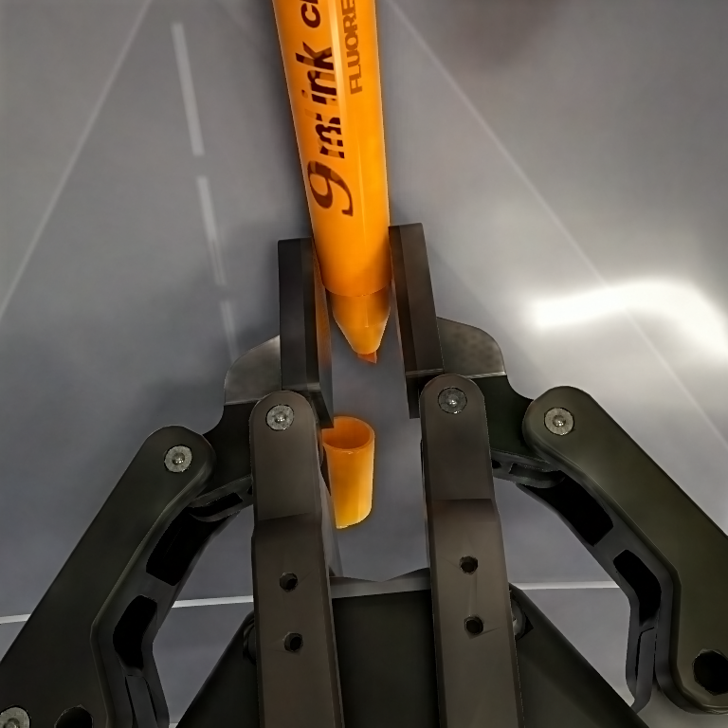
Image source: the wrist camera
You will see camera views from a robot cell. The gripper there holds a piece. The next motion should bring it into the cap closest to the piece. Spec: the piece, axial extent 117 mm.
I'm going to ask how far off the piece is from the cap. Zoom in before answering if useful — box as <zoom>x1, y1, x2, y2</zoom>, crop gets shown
<zoom>210, 240, 460, 490</zoom>
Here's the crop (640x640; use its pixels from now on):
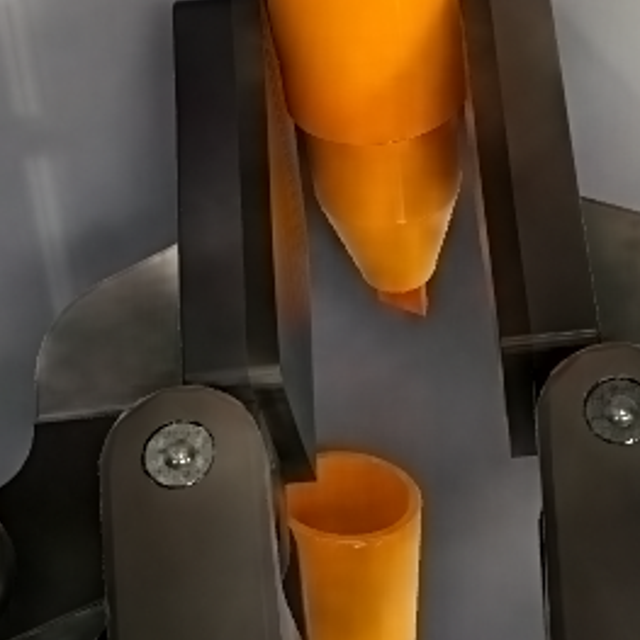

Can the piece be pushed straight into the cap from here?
Not yet. Swing the piece's rear end 9° right and 11° away from the camera, pivoting on its leading end. Move the piece 4.9 mm left and 5.6 mm toward the camera. Then guide it straight in.
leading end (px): [409, 309]
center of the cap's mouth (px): [344, 494]
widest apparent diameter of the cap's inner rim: 132 px
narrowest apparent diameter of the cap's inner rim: 78 px
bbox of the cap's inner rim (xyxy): [278, 456, 410, 535]
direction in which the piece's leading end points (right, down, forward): [0.10, 0.75, 0.65]
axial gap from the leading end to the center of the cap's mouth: 19.5 mm
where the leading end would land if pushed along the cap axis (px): [394, 467]
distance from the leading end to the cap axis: 7.4 mm
